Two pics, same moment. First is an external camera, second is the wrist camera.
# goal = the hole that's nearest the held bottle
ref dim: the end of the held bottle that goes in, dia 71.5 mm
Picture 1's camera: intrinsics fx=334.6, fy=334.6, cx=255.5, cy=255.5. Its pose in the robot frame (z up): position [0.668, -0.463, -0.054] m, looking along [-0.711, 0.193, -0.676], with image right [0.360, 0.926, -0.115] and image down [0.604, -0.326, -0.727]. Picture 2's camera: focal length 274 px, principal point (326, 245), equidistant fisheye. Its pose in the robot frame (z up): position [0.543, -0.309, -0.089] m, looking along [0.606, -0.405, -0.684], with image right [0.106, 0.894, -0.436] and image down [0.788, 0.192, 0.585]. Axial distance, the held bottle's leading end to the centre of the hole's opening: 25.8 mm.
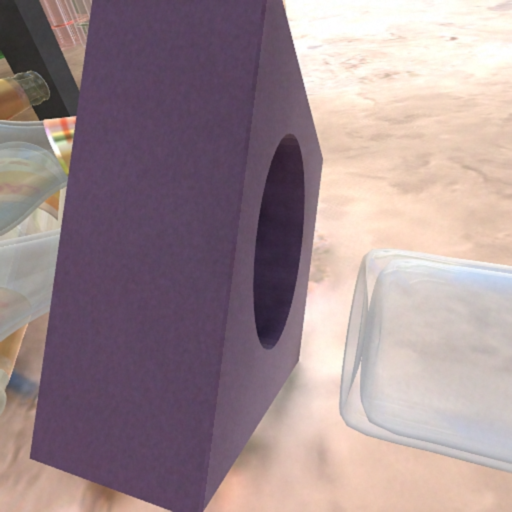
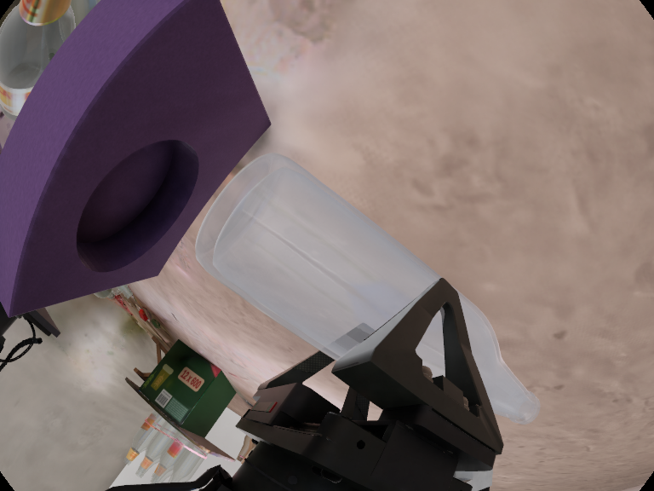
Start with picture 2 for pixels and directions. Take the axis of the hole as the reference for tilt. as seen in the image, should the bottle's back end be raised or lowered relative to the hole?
it should be lowered.

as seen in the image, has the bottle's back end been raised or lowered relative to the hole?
it's been raised.

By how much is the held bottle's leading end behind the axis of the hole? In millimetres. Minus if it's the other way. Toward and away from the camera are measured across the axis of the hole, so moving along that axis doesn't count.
+23.9

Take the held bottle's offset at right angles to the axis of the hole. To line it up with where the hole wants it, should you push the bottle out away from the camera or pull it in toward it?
Pull in

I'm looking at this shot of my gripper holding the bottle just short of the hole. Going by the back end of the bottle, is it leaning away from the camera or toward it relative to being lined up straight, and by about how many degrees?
Away from the camera, 1.9°

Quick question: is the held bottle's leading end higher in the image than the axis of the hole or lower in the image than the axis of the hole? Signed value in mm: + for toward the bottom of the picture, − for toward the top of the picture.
-32.9

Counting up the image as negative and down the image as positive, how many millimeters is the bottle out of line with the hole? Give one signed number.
-32.9 mm

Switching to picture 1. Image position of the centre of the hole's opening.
(285, 244)

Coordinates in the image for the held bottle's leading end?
(351, 331)

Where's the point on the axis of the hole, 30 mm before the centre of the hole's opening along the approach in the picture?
(375, 253)

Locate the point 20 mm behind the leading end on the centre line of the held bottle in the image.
(403, 342)

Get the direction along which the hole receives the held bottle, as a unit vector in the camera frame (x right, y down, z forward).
[-0.95, -0.11, 0.28]

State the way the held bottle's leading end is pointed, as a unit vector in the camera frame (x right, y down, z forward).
[-0.96, -0.16, 0.24]

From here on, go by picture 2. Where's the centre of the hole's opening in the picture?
(142, 211)

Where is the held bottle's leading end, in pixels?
(235, 204)

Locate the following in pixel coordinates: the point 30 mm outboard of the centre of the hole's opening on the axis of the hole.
(185, 253)

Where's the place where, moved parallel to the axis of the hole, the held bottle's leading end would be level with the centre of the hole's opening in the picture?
(202, 176)

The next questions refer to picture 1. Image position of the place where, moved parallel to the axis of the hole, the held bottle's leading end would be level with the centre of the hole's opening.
(288, 320)

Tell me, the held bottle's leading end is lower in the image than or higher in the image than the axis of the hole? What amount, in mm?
29.2 mm lower
